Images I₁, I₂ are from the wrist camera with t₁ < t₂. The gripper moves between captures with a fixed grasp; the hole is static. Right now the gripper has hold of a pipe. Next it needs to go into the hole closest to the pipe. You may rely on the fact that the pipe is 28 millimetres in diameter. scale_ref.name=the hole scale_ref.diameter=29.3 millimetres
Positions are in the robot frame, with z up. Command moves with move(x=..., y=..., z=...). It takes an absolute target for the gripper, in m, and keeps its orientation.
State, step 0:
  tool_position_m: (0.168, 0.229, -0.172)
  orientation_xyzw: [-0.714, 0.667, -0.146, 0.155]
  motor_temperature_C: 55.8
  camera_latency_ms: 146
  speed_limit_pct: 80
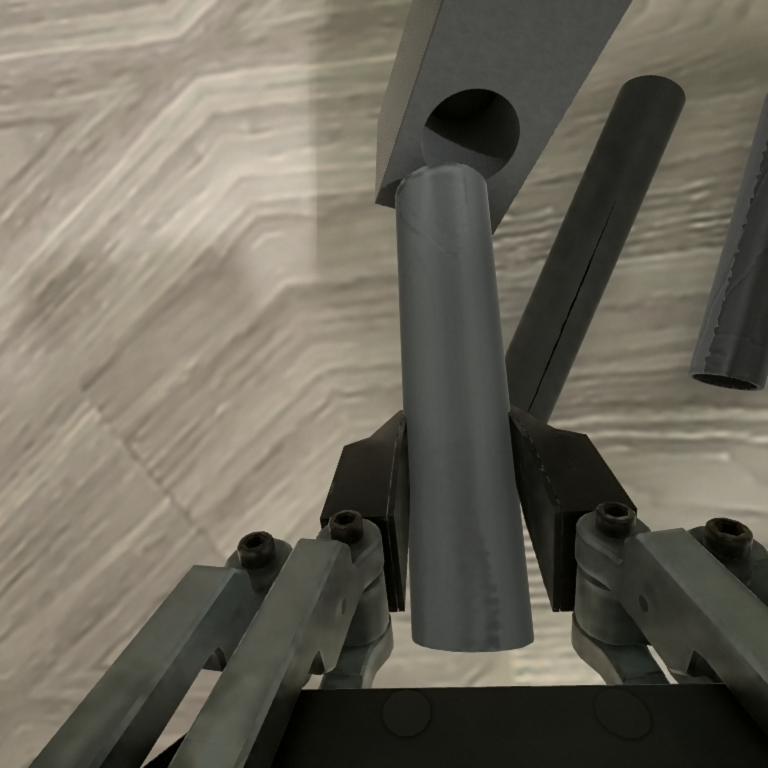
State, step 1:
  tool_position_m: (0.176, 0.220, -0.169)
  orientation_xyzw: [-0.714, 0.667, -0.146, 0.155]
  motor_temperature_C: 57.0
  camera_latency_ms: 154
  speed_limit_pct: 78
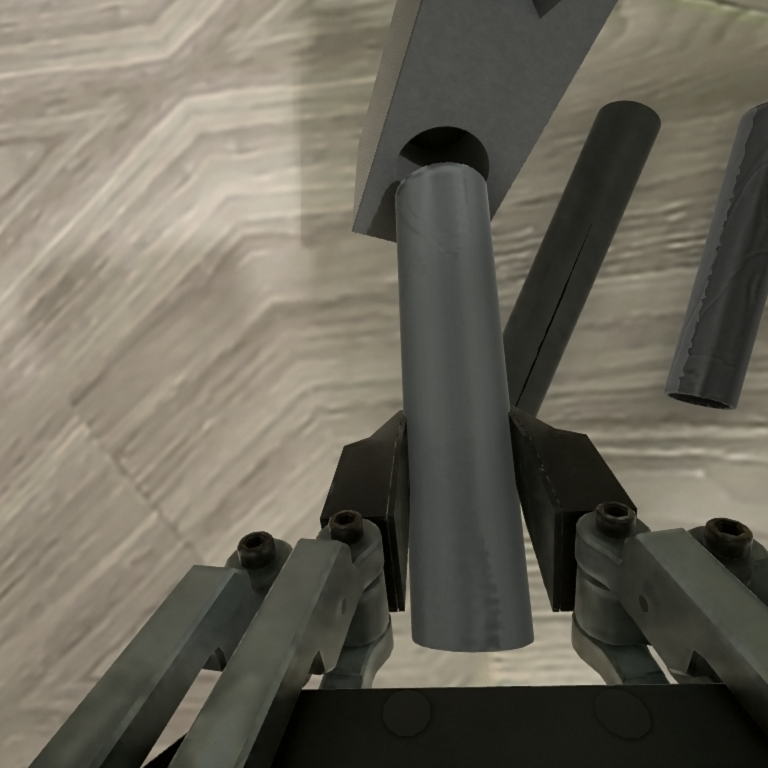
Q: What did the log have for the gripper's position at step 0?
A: (0.168, 0.229, -0.172)

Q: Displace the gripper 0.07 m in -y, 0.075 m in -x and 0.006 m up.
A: move(x=0.101, y=0.150, z=-0.163)
